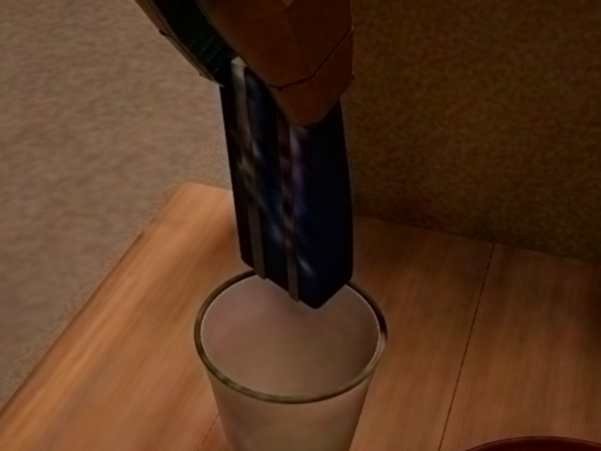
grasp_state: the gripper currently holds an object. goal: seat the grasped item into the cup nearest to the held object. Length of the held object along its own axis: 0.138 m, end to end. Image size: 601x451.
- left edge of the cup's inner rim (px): (199, 324)
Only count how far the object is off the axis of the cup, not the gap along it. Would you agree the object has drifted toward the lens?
No
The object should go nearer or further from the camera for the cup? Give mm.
Nearer, 20.5 mm.
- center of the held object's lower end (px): (295, 270)
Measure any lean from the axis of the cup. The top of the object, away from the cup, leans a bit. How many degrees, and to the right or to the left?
3° to the left
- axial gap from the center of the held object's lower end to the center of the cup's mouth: 21.9 mm
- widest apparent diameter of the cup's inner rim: 181 px
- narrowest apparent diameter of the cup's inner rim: 128 px
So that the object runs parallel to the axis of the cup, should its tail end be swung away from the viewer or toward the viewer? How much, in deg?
7° away
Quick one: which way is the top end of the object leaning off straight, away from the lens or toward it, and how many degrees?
Toward the lens, 7°
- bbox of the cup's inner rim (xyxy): [200, 267, 380, 395]
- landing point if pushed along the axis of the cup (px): (295, 300)
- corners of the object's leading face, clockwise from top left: (239, 263), (278, 231), (354, 278), (314, 314)
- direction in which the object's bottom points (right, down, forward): [0.10, 0.68, 0.73]
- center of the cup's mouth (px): (289, 325)
